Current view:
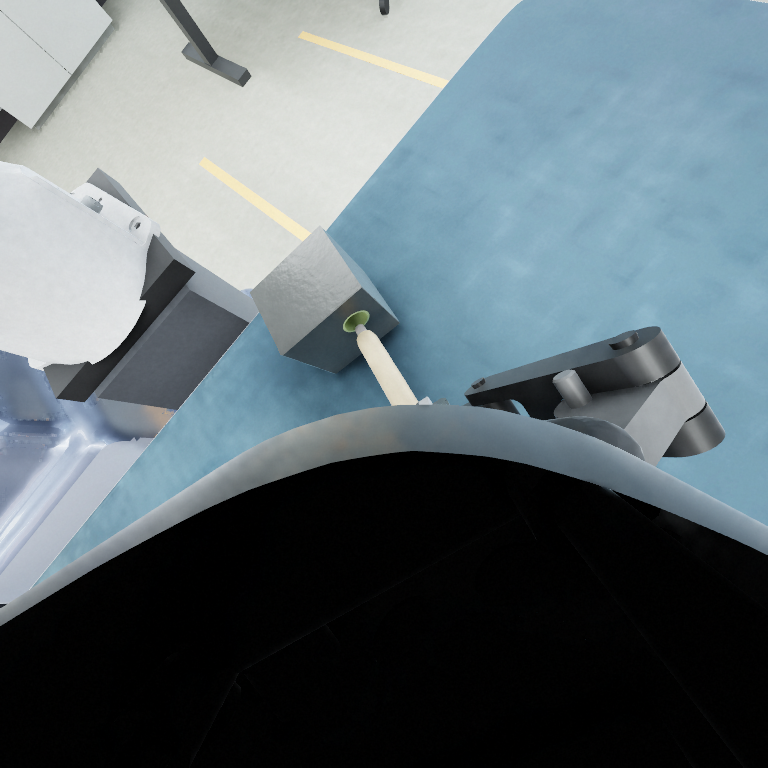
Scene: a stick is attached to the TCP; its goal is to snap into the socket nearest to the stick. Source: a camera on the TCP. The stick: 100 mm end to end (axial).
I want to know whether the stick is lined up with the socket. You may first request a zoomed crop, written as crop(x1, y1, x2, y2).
crop(320, 290, 420, 390)
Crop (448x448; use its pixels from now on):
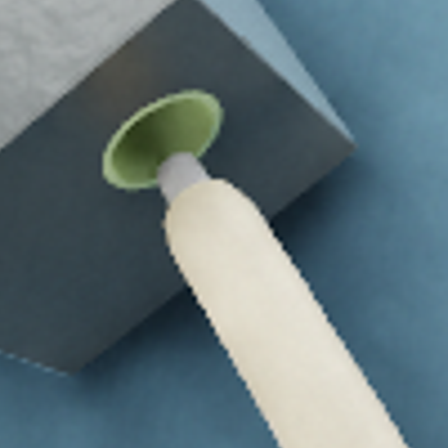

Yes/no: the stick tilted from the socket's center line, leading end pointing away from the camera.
Yes

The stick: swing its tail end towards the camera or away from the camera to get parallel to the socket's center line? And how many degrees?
4.9 deg away

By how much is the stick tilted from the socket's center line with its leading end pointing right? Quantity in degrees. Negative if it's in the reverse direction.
1.2

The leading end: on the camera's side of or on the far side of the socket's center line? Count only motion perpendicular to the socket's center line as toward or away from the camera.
Far side

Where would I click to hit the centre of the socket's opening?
(163,141)

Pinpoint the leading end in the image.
(173,165)

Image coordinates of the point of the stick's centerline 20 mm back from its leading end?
(240,276)

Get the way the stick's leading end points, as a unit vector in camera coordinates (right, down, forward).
[-0.46, -0.78, 0.43]

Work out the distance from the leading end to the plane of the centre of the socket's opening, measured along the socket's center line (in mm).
3

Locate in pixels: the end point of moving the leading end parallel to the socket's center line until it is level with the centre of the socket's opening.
(164,150)
